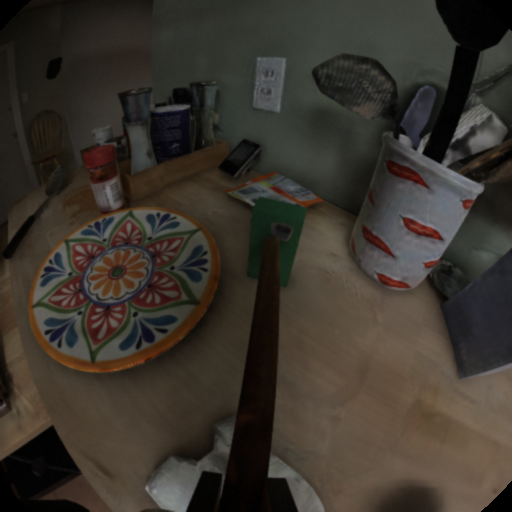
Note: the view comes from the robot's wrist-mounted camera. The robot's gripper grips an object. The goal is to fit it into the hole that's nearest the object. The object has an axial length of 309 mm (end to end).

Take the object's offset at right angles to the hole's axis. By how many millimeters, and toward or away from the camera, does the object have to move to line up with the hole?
8.1 mm toward the camera.
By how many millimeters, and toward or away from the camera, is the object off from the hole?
8.1 mm away from the camera.
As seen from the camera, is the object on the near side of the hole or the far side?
far
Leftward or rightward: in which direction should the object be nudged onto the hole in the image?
Rightward
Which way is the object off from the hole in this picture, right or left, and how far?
Left, 5.8 mm
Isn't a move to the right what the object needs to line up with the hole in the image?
Yes
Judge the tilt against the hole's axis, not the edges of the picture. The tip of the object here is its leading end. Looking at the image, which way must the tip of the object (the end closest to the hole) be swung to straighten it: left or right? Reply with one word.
right
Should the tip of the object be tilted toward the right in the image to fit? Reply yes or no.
yes
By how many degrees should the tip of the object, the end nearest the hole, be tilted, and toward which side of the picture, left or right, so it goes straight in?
8° to the right
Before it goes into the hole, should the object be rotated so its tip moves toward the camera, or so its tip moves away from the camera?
It should be rotated so its tip moves toward the camera.
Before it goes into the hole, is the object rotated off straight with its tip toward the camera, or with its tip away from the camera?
It's rotated with its tip away from the camera.
